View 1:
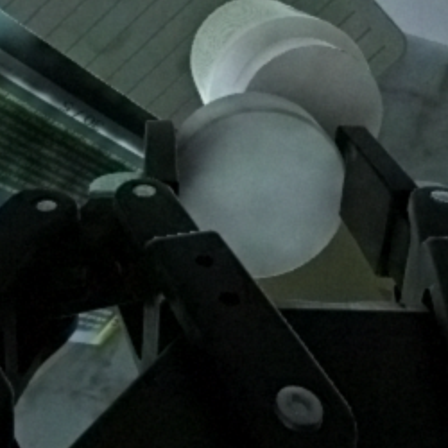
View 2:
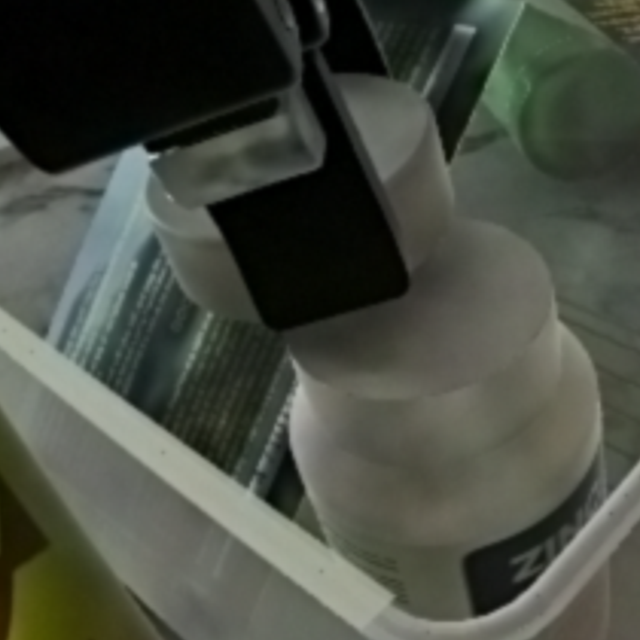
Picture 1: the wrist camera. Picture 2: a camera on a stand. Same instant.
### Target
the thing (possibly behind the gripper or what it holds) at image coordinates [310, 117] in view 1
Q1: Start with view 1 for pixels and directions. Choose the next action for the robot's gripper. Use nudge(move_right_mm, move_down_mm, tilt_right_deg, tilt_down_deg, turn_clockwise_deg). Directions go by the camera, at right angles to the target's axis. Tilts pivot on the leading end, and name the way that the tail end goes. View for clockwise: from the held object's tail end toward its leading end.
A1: nudge(18.2, -14.8, 1, -1, 0)
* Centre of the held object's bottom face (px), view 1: (247, 173)
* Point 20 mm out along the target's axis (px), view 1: (333, 139)
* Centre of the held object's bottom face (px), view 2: (311, 225)
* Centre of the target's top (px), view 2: (415, 299)
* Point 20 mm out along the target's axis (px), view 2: (387, 188)
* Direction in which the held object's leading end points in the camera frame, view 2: [0.33, 0.70, 0.64]
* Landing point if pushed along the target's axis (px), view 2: (318, 246)
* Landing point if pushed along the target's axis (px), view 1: (244, 167)
